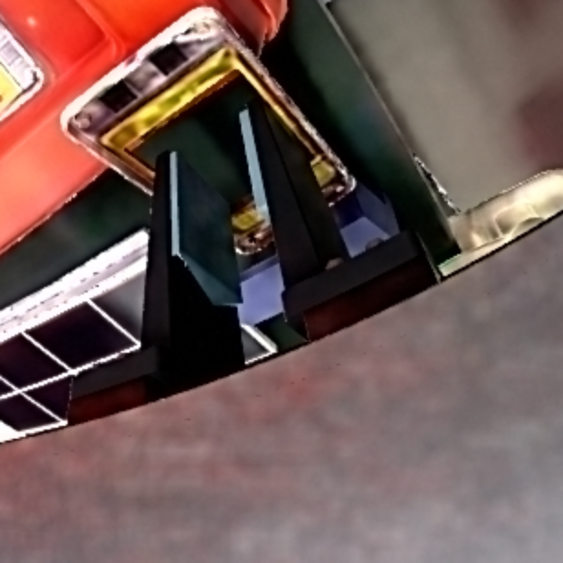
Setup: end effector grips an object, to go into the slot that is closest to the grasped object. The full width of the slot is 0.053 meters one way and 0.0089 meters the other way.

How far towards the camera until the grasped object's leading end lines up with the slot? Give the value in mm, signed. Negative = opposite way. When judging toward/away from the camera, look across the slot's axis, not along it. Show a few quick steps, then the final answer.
Leading end at (300, 218), slot at (266, 248)
Gap along the axis ≈ 10.0 mm
Pushed straight in, it lands at (313, 227)
Its miss has a component of 30.2 px closer to the camera
Scale that way ≈ 2.11 px/mm
Offset = 30.2 / 2.11 = 14.3 mm
Final answer: -14.3

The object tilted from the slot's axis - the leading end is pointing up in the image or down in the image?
down

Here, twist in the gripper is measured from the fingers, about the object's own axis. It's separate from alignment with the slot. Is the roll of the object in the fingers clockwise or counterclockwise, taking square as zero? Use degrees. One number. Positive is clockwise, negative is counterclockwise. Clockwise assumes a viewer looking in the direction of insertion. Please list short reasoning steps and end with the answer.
Across its leading end, its midline runs from (248, 250) to (353, 184)
Square in the fingers, that would run from (246, 245) to (355, 189)
So it's rolled about 6° counterclockwise
Final answer: -6

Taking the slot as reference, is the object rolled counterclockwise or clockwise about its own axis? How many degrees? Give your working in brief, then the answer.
Across its leading end, its midline runs from (248, 250) to (353, 184)
Matched to the slot, that would run from (246, 245) to (355, 189)
So it's rolled about 7° counterclockwise
Final answer: counterclockwise, 7°

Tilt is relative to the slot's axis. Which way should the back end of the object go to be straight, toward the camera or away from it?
Away from the camera, by 3°.

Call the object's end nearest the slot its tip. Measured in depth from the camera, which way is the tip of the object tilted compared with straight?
Away from the camera

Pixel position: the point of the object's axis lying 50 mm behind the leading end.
(226, 154)

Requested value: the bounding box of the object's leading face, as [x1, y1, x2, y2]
[249, 182, 353, 254]
